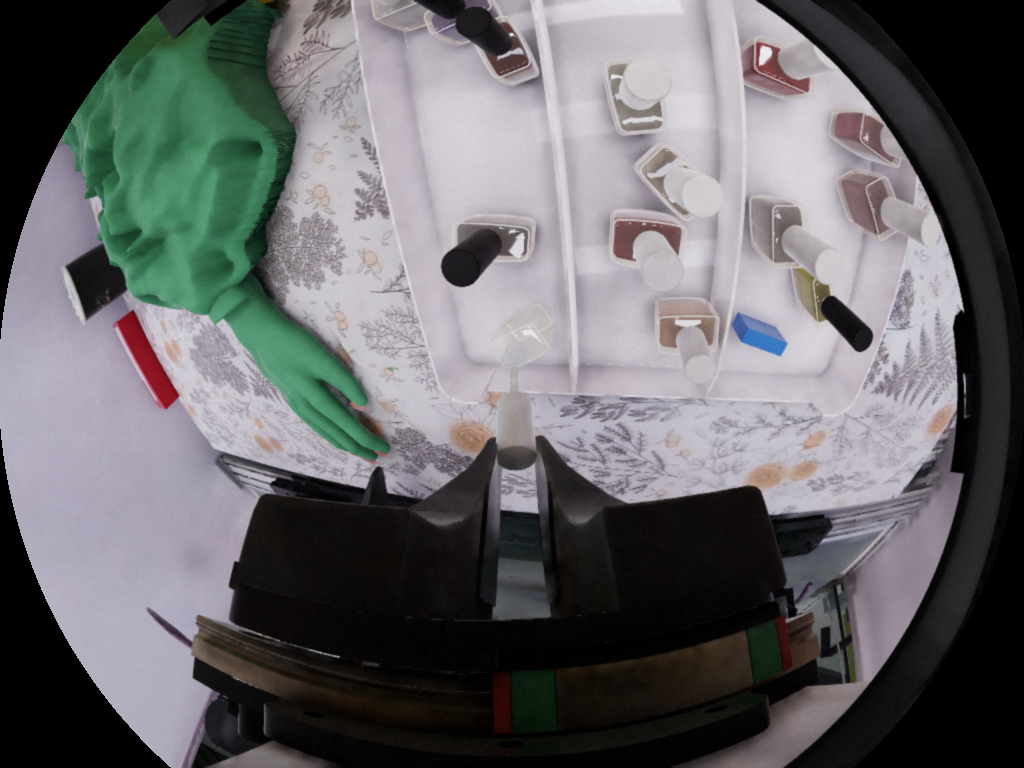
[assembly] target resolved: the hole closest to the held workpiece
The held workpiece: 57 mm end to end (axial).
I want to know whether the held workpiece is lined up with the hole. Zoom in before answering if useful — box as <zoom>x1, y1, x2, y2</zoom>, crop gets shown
<zoom>440, 330, 540, 430</zoom>
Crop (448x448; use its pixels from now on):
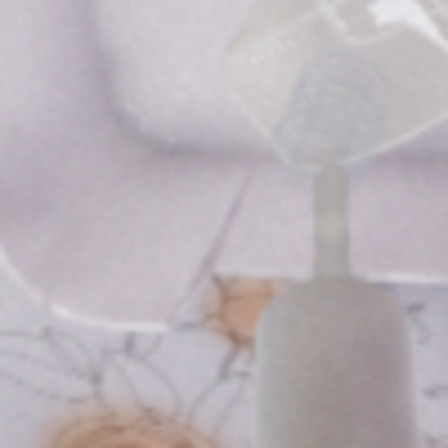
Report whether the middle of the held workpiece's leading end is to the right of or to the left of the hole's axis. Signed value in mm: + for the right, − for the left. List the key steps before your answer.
Leading end at (329, 168), hole at (319, 156)
Gap along the axis ≈ 1.7 mm
Pushed straight in, it lands at (332, 160)
Its miss has a component of 14.1 px to the right
Scale that way ≈ 8.99 px/mm
Offset = 14.1 / 8.99 = 1.6 mm
Final answer: +1.6
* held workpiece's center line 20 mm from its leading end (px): (333, 287)
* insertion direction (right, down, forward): [0.23, -0.61, 0.76]
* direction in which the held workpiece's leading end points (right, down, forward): [-0.01, -0.63, 0.77]
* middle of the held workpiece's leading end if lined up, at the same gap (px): (315, 165)
